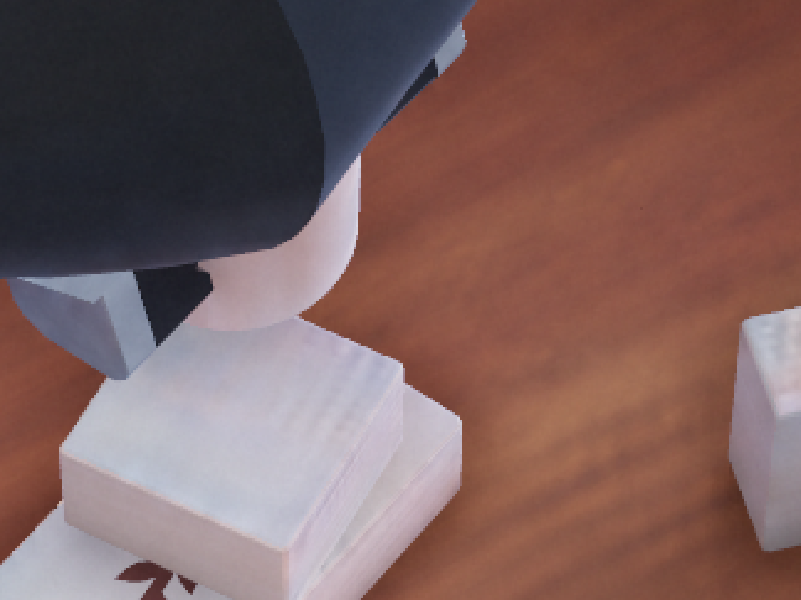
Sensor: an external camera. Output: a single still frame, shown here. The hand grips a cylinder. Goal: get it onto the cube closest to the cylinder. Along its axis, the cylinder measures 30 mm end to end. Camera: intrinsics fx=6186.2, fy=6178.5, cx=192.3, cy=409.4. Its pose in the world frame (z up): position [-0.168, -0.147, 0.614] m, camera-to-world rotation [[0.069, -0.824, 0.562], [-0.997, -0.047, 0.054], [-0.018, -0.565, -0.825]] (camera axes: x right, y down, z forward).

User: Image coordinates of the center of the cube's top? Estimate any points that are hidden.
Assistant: x=232, y=406
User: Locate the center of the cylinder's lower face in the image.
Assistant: x=231, y=220
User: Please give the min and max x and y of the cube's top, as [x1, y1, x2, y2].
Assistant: [54, 262, 408, 553]
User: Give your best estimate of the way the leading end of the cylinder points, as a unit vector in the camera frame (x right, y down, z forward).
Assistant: [0.01, 0.46, 0.89]
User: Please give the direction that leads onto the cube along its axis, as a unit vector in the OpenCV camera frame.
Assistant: [0.02, 0.56, 0.83]
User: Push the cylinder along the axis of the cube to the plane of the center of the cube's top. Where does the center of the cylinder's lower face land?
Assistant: x=232, y=293
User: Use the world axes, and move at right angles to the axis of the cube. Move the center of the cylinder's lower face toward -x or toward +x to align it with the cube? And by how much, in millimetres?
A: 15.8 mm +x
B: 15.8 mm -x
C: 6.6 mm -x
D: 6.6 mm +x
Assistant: B
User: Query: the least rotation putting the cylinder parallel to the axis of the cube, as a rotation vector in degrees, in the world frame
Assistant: [-1, 7, 0]
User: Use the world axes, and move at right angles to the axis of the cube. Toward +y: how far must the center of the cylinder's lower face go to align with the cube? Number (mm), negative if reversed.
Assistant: -1.0
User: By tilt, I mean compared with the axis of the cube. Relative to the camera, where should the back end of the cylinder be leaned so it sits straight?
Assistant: Away from the camera
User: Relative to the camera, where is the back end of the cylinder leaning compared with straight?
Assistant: Toward the camera
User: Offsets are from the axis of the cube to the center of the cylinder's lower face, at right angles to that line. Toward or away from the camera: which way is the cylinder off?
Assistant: Away from the camera
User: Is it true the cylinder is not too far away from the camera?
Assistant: No
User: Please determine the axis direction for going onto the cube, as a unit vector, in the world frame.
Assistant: [0.00, 0.00, -1.00]
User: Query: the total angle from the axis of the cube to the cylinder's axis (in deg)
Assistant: 7°
